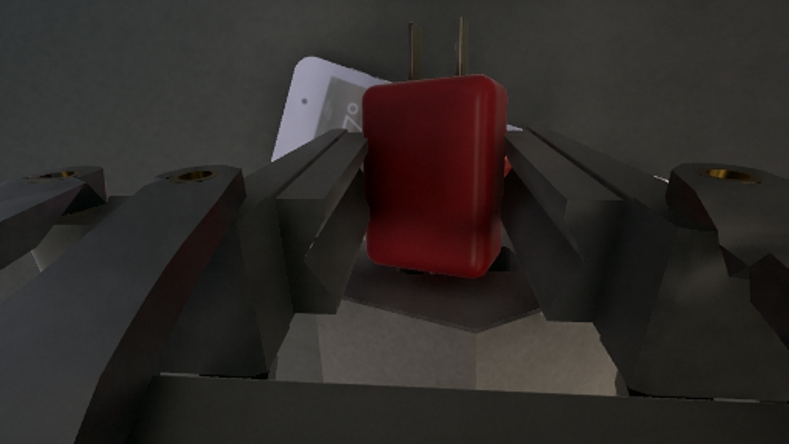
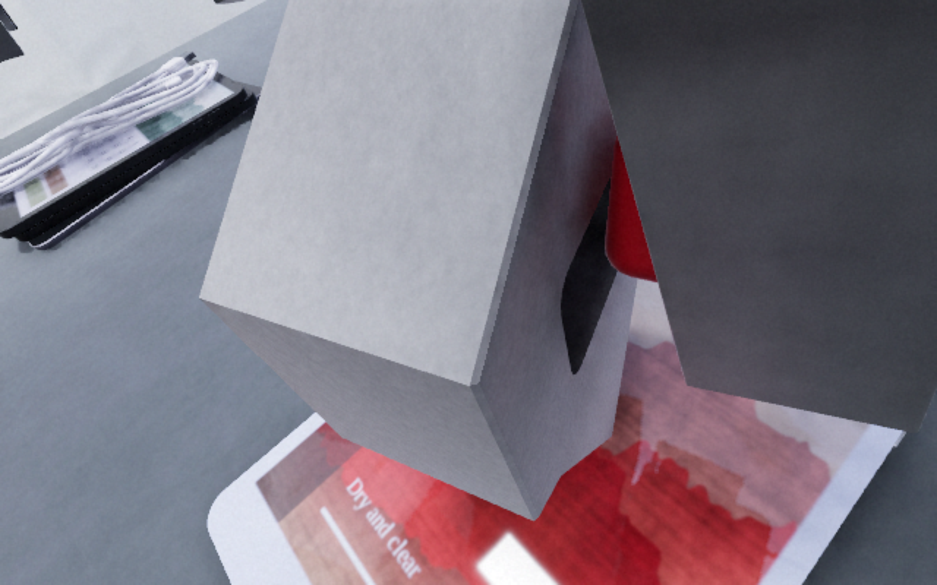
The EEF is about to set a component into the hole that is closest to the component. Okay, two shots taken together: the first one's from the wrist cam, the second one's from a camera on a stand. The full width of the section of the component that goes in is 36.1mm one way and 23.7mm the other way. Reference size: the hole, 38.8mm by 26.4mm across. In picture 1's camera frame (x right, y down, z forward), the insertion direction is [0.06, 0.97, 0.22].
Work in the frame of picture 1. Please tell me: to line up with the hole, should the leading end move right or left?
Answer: Right
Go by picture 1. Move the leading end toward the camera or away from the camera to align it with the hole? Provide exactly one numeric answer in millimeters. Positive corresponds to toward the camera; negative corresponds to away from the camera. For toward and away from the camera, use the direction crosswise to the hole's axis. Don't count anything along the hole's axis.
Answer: -14
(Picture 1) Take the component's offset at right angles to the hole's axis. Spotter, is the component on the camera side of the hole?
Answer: Yes
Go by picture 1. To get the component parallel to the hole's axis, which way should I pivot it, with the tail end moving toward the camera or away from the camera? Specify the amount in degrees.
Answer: 0°
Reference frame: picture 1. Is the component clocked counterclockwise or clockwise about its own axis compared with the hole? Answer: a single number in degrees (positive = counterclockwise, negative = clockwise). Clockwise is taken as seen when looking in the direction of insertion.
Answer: -24
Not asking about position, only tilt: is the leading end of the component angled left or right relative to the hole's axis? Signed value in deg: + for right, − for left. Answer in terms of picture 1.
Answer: -2
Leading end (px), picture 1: [433, 262]
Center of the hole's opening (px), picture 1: [455, 258]
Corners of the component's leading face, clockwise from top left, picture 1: [364, 265], [398, 246], [499, 259], [480, 283]
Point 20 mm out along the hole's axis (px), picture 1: [454, 197]
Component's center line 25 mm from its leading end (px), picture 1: [432, 175]
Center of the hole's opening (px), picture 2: [602, 257]
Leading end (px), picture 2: [634, 170]
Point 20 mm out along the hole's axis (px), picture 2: [728, 279]
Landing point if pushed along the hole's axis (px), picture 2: [613, 169]
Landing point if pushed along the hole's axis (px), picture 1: [433, 273]
